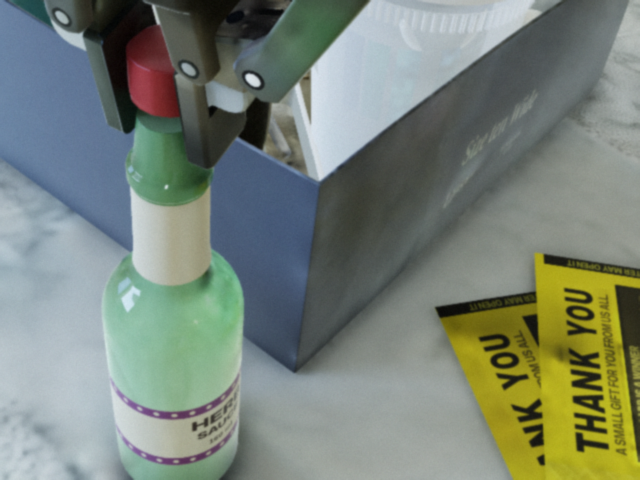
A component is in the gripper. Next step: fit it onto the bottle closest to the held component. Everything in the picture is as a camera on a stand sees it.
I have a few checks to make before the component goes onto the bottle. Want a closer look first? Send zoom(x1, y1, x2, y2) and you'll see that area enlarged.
zoom(110, 30, 240, 160)
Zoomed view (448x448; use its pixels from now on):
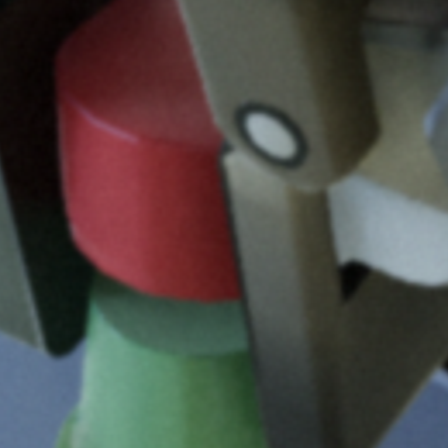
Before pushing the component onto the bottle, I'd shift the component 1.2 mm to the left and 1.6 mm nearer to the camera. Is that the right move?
Yes. It's already straight, so go ahead.
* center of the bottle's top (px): x=201, y=287
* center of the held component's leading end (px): x=215, y=213
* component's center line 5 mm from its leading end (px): x=214, y=162
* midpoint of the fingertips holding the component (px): x=234, y=328
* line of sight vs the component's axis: 53°
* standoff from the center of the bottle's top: 6.2 mm
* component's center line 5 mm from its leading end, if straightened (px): x=213, y=162
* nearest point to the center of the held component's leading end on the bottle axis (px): x=199, y=225
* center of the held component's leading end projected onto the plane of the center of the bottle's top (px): x=216, y=274
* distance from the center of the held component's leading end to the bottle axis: 2.0 mm
